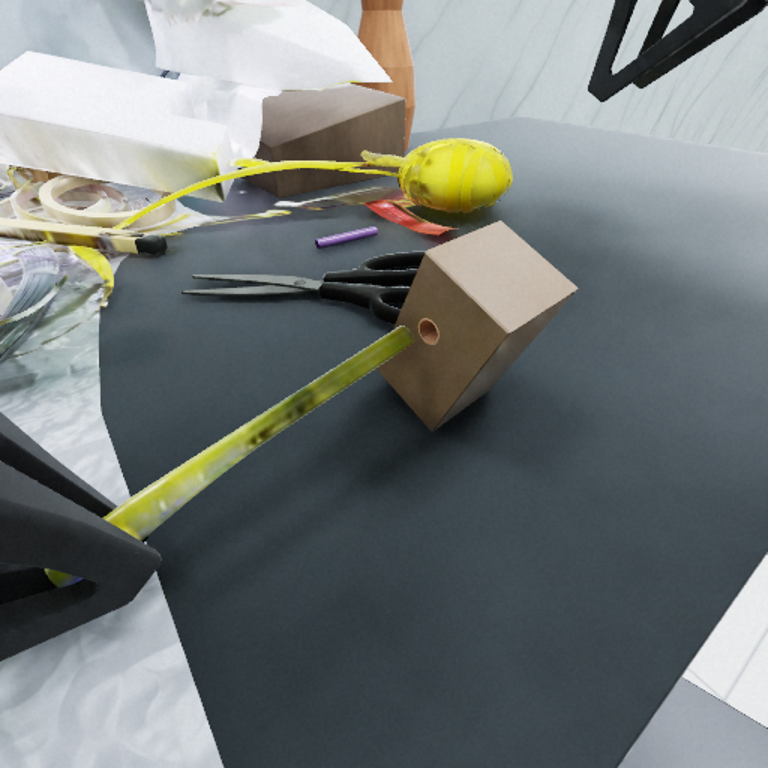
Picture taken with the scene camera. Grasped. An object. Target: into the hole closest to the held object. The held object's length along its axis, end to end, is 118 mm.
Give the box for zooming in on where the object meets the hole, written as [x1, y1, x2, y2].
[320, 270, 470, 420]
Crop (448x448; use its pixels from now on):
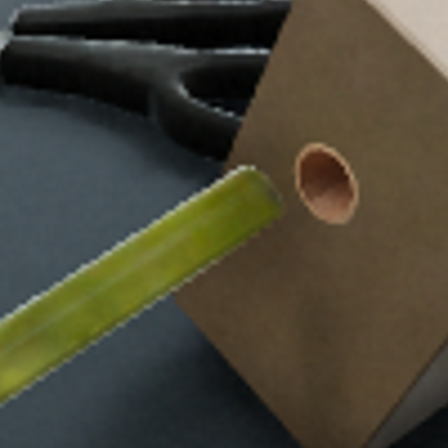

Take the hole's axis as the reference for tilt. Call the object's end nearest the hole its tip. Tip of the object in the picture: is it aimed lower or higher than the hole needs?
higher

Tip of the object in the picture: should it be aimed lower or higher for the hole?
lower

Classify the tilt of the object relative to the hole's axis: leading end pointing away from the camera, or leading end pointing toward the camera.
Toward

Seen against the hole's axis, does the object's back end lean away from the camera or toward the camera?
Away

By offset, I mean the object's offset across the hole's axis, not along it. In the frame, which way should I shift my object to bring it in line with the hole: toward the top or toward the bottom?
bottom

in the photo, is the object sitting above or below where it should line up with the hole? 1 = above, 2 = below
1

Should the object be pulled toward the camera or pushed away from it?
pulled

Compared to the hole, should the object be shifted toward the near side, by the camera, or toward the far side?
Toward the near side, 5.4 mm.

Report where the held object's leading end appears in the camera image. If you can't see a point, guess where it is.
(266, 188)

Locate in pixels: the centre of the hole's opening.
(325, 184)

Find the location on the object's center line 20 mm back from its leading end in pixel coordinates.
(138, 275)

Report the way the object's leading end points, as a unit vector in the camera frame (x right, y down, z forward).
[0.73, -0.53, 0.42]

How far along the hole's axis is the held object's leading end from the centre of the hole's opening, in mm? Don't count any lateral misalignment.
3.6 mm

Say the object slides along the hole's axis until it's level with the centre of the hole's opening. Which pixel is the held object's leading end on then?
(288, 176)

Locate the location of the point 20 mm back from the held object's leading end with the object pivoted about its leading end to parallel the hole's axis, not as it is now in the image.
(137, 258)
